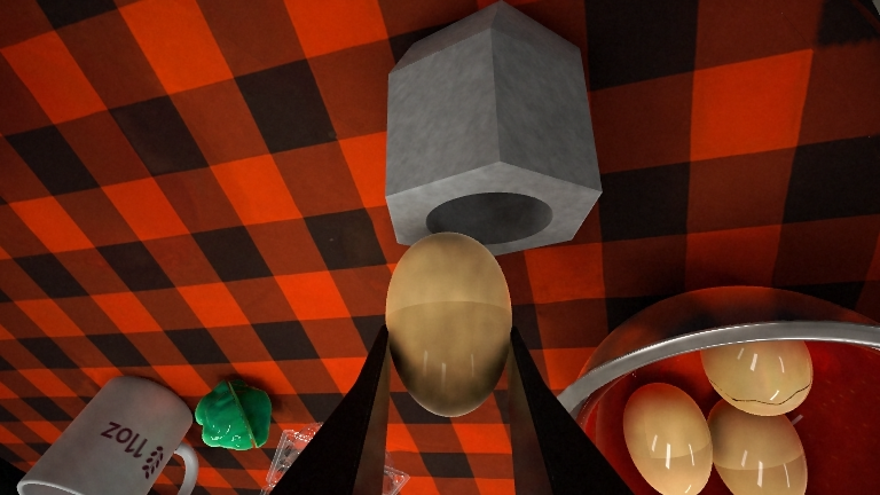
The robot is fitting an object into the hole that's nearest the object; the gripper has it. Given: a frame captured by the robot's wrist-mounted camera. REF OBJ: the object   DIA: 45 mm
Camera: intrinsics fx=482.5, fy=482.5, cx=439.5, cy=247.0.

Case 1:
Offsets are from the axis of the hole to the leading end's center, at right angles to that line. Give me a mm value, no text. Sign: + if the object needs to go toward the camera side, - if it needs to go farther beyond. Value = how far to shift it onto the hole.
7.9

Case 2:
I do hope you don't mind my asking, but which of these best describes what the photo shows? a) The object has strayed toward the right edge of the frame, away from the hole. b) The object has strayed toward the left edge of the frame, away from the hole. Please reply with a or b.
b

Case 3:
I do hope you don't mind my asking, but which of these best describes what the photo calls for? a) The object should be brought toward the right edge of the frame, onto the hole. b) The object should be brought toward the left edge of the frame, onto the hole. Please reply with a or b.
a
